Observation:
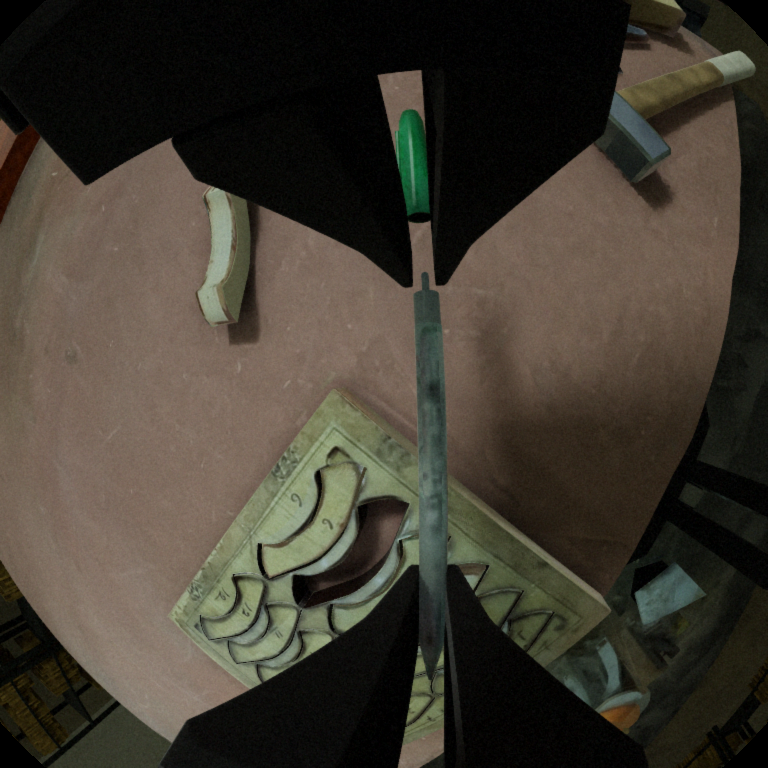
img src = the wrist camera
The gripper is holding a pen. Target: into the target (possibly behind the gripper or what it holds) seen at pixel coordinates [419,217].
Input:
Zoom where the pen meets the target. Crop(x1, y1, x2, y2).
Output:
crop(310, 150, 550, 390)
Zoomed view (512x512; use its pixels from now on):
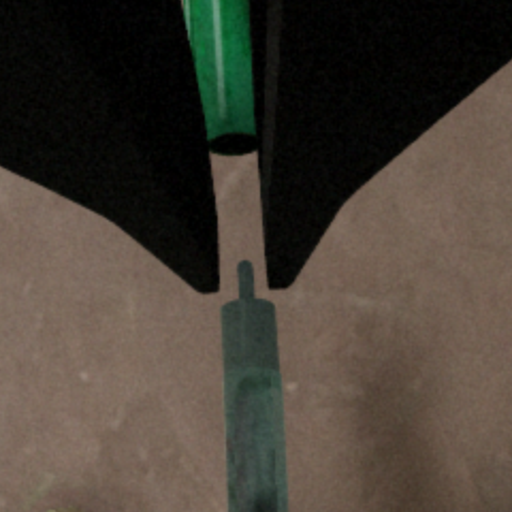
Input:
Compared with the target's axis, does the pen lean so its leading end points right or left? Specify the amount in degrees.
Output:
0.1 degrees right
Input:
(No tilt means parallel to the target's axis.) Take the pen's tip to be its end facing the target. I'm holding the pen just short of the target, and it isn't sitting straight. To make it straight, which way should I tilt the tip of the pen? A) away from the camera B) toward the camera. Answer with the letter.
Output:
B
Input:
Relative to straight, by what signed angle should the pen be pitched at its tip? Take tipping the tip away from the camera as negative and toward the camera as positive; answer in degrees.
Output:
+10.6°
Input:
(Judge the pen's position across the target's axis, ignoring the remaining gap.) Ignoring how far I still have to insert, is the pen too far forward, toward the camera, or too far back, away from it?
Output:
It's too far forward.
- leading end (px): (244, 260)
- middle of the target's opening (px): (234, 144)
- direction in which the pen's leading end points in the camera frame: [-0.02, -0.99, 0.16]
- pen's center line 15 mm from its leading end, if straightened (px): (251, 370)
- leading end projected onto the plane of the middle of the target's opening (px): (234, 121)
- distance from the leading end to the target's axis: 7.5 mm
